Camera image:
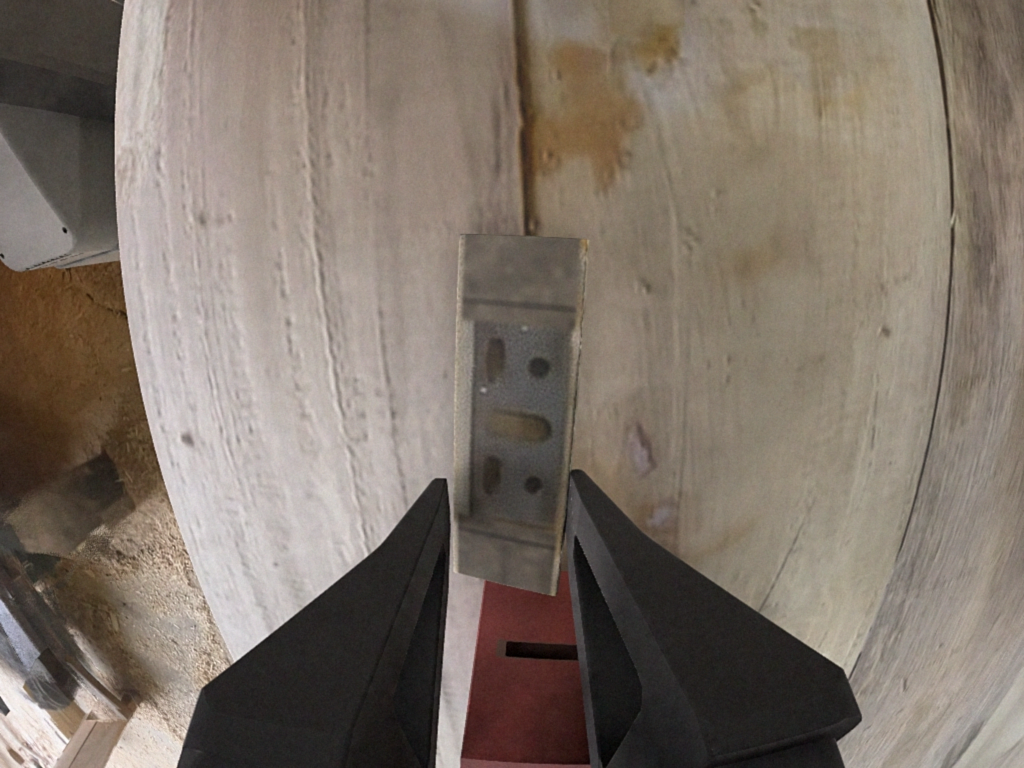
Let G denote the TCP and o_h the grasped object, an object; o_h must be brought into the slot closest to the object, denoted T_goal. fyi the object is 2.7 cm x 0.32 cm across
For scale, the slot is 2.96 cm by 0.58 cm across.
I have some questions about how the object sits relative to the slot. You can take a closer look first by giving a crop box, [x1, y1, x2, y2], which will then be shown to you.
[250, 188, 830, 768]
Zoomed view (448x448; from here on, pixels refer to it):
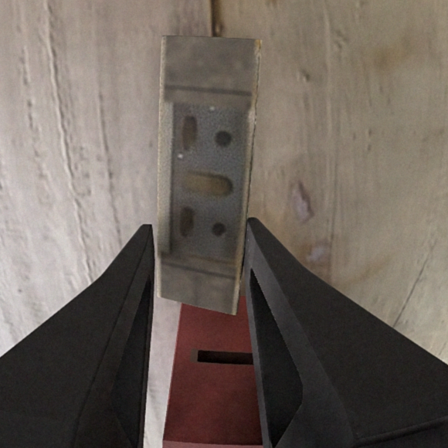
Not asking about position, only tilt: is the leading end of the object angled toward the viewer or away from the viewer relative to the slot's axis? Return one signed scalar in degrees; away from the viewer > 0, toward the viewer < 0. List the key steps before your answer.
If it were straight, the object would be seen about 52° from end-on
It's seen about 53° from end-on
Its back end leans 53 - 52 = 1° away from the viewer, so its leading end points toward the viewer
Answer: -1
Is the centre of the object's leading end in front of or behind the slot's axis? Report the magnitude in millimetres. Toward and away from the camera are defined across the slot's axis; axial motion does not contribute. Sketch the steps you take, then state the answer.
Leading end at (197, 304), slot at (242, 358)
Gap along the axis ≈ 15.6 mm
Pushed straight in, it lands at (194, 338)
Its miss has a component of 14.1 px away from the viewer
Scale that way ≈ 1.99 px/mm
Offset = 14.1 / 1.99 = 7.1 mm
Answer: 7.1 mm behind
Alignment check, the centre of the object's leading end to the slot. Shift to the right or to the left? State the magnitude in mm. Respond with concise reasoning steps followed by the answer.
Leading end at (197, 304), slot at (242, 358)
Gap along the axis ≈ 15.6 mm
Pushed straight in, it lands at (194, 338)
Its miss has a component of 50.9 px to the left
Scale that way ≈ 2.98 px/mm
Offset = 50.9 / 2.98 = 17.1 mm
Answer: 17.1 mm right
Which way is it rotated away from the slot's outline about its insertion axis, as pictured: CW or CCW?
CW
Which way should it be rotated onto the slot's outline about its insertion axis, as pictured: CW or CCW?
CCW
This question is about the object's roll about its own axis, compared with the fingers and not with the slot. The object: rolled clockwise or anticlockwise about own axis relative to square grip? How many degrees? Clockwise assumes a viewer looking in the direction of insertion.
20° clockwise
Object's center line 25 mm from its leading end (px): (200, 236)
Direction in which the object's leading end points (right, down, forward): [-0.05, 0.97, 0.26]
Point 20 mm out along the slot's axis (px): (251, 313)
